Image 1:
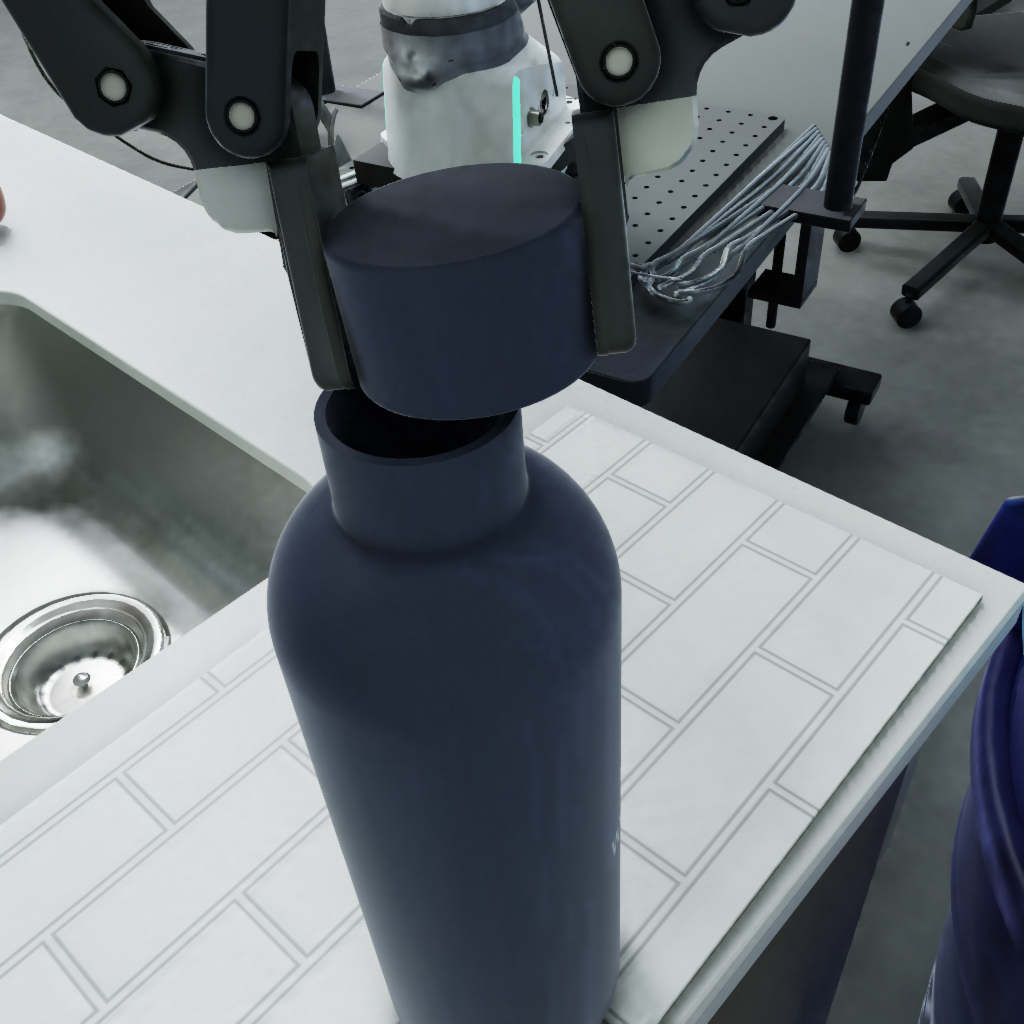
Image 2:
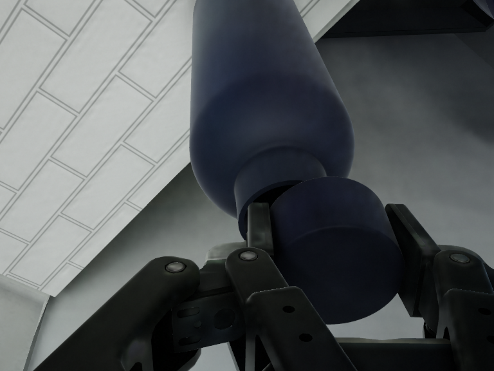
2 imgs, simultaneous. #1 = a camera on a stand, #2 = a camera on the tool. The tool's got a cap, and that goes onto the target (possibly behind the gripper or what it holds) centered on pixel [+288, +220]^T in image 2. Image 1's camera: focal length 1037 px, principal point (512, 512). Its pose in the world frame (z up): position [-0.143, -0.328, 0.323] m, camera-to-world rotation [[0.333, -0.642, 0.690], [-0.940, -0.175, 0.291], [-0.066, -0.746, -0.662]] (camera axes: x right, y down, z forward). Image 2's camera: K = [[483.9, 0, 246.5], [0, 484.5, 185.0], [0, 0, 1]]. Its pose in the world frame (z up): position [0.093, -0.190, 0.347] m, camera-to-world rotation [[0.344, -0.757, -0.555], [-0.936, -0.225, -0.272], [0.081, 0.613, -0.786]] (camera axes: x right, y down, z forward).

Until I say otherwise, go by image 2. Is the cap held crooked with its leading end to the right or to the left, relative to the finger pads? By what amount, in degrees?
0°
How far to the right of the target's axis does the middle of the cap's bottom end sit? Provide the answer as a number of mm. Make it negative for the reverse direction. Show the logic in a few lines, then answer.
Leading end at (324, 226), target at (288, 220)
Gap along the axis ≈ 7.0 mm
Pushed straight on, it lands at (320, 213)
Its miss has a component of 33.0 px to the right
Scale that way ≈ 2.76 px/mm
Offset = 33.0 / 2.76 = 12.0 mm
Final answer: 12.0
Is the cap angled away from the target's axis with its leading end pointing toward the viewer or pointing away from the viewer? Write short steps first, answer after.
Leading end at (324, 226)
20 mm back along its center line: (332, 265)
If it were straight, that would be at (337, 268)
The difference has a component of 3.7 px toward the viewer
At about 2.08 px/mm, that's 3.7 / 2.08 = 1.8 mm
Its tail end leans asin(1.8 / 20) = 5° that way, so its leading end points away from the viewer
Final answer: Away
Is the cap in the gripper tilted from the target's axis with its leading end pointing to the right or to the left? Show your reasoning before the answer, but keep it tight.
Leading end at (324, 226)
20 mm back along its center line: (332, 265)
If it were straight, that would be at (337, 268)
The difference has a component of 3.8 px to the left
At about 3.17 px/mm, that's 3.8 / 3.17 = 1.2 mm
Its tail end leans asin(1.2 / 20) = 3° that way, so its leading end points to the right
Final answer: Right
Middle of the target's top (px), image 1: (417, 401)
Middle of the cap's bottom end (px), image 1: (479, 355)
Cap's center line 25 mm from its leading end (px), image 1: (453, 218)
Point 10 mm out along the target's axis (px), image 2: (292, 239)
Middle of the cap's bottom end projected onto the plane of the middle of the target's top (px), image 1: (482, 388)
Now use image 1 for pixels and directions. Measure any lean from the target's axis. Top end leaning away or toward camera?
away
